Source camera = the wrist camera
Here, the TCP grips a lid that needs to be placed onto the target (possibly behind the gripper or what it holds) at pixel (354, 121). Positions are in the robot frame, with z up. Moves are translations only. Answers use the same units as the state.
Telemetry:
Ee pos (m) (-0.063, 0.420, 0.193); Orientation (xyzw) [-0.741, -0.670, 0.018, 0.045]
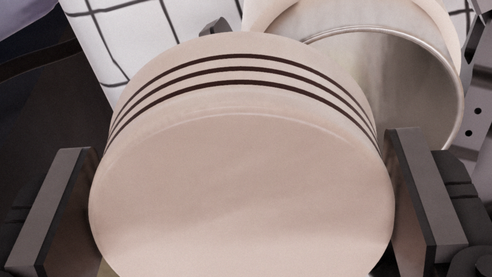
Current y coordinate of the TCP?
0.420 m
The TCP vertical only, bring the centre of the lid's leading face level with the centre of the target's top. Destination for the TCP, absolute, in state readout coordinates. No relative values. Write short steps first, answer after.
Now at (-0.063, 0.420, 0.193)
Move by (0.000, 0.000, -0.013)
x: -0.063 + 0.000 = -0.063
y: 0.420 + 0.000 = 0.420
z: 0.193 - 0.013 = 0.180
Final answer: (-0.063, 0.420, 0.180)
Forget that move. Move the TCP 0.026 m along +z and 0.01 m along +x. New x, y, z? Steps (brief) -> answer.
Now at (-0.063, 0.420, 0.193)
Move by (0.010, 0.000, 0.026)
x: -0.063 + 0.010 = -0.053
y: 0.420 + 0.000 = 0.420
z: 0.193 + 0.026 = 0.219
Final answer: (-0.053, 0.420, 0.219)
